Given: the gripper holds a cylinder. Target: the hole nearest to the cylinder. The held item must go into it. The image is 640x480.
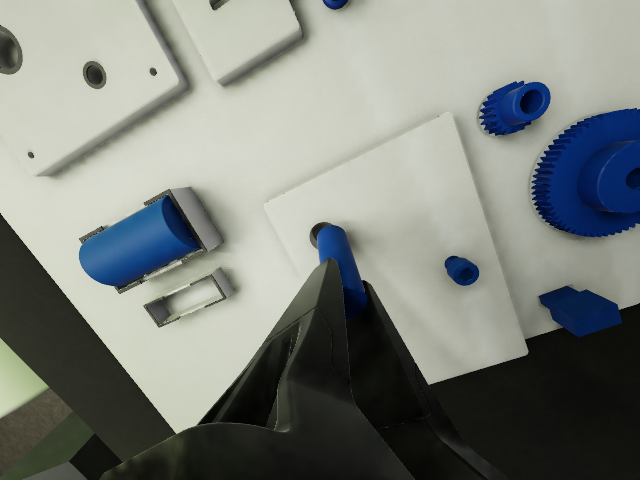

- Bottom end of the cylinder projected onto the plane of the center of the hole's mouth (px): [331, 235]
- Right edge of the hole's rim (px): [339, 239]
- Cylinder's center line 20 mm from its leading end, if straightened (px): [330, 249]
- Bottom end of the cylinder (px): [331, 238]
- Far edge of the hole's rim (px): [322, 251]
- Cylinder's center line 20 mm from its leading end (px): [336, 259]
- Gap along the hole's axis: 4.7 mm
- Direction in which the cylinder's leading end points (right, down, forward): [-0.07, -0.50, 0.86]

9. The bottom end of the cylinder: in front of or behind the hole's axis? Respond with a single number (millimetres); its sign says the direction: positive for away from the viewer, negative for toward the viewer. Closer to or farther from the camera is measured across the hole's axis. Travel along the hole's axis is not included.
-1.2

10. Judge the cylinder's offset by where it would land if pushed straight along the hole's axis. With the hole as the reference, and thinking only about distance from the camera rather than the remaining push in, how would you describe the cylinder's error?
Closer to the camera than the target
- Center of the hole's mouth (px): [324, 236]

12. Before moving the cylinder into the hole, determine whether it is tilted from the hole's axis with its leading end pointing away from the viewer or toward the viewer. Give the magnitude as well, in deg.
13 deg toward
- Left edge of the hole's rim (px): [309, 234]

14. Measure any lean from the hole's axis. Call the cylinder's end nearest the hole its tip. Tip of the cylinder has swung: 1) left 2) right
1

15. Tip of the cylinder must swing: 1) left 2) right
2
